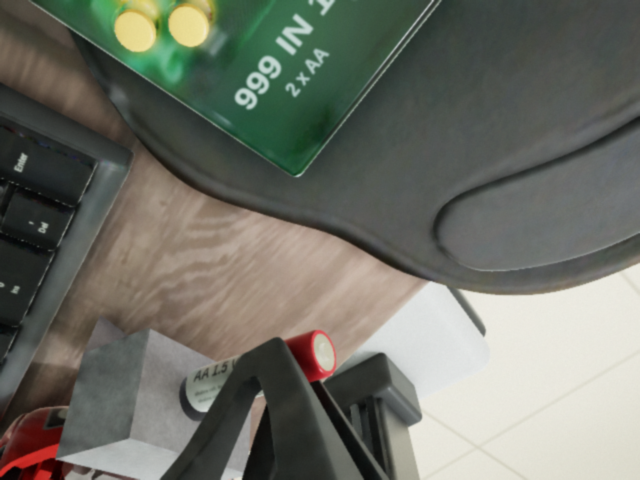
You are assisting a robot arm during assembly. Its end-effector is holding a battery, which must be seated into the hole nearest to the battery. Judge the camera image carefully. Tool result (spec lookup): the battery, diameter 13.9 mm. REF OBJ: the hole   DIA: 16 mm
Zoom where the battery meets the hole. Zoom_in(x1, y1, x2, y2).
zoom_in(100, 200, 380, 480)
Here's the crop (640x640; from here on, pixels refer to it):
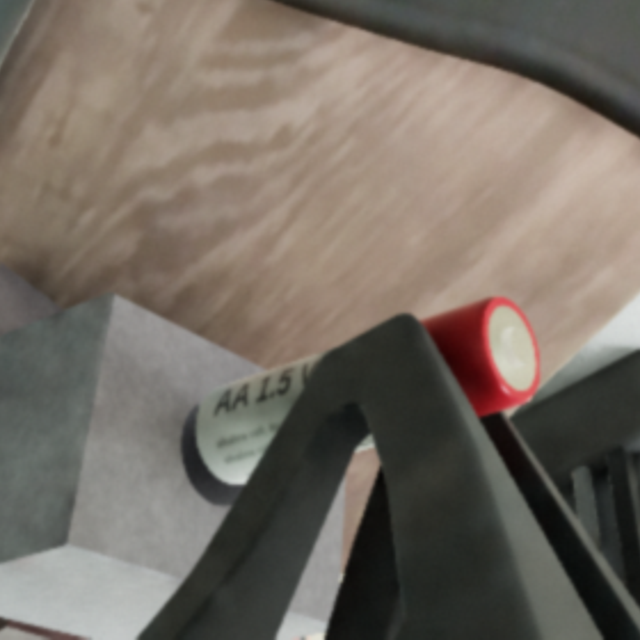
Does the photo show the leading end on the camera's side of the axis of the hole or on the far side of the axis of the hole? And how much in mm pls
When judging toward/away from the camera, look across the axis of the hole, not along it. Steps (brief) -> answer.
Leading end at [228, 435], hole at [220, 451]
Gap along the axis ≈ 8.4 mm
Pushed straight in, it lands at [186, 448]
Its miss has a component of 32.8 px towards the camera
Scale that way ≈ 4.86 px/mm
Offset = 32.8 / 4.86 = 6.7 mm
Answer: camera's side, 6.7 mm
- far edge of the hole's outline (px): [255, 440]
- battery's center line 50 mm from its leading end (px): [521, 345]
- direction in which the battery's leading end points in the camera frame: [-0.83, 0.35, 0.43]
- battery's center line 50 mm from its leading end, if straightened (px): [523, 344]
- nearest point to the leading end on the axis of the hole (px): [262, 438]
